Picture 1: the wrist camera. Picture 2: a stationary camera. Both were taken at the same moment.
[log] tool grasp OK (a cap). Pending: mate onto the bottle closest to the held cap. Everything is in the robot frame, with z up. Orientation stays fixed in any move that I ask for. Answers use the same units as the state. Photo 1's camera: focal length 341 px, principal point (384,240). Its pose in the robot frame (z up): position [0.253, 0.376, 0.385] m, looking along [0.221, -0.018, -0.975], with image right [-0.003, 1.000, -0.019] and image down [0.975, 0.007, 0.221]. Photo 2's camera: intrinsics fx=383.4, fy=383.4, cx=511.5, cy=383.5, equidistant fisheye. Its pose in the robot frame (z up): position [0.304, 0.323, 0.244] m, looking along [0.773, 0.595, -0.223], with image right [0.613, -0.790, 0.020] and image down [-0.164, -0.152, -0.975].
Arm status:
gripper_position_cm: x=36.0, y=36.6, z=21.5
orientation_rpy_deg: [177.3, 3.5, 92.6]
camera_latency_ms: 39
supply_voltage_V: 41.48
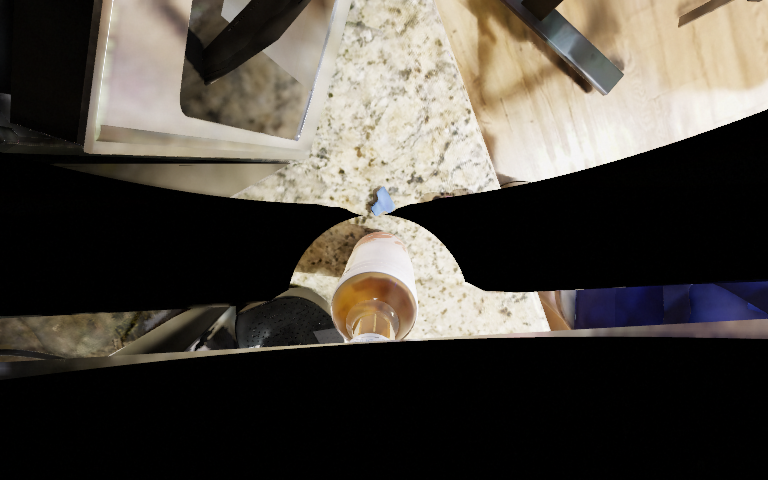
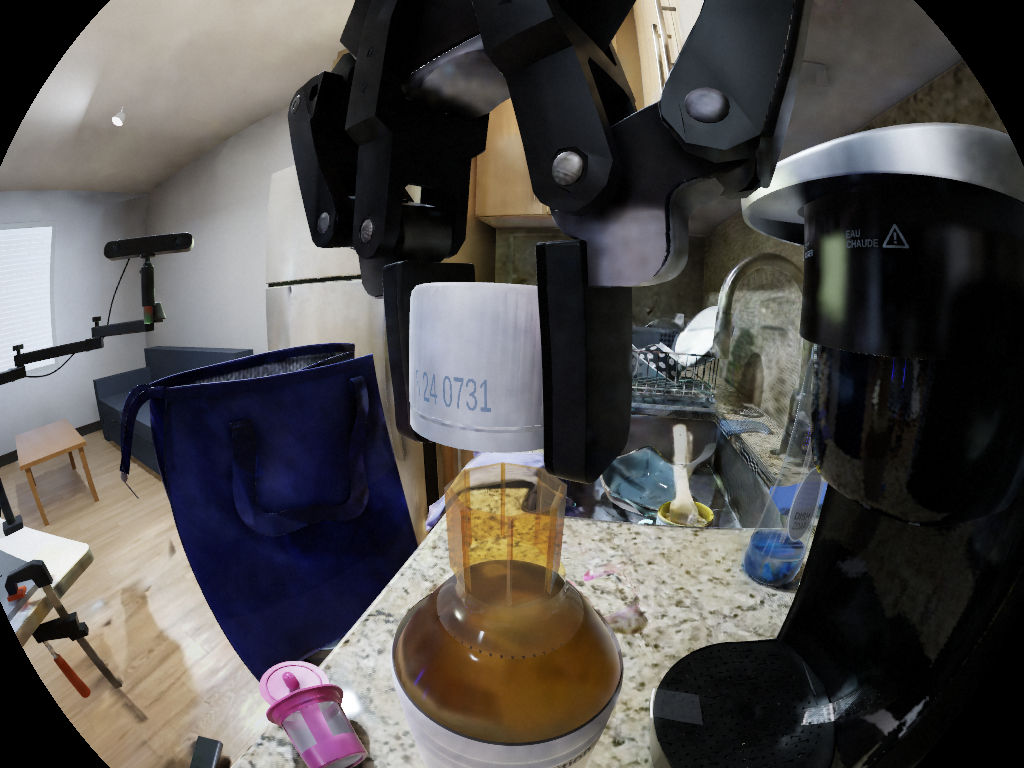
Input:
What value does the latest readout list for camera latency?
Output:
39 ms

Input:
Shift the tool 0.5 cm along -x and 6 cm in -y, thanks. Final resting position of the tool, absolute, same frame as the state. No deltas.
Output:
x=35.5, y=30.6, z=21.5

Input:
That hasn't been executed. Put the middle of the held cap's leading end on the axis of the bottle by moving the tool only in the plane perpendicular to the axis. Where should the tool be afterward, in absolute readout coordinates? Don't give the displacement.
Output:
x=36.5, y=36.6, z=21.5
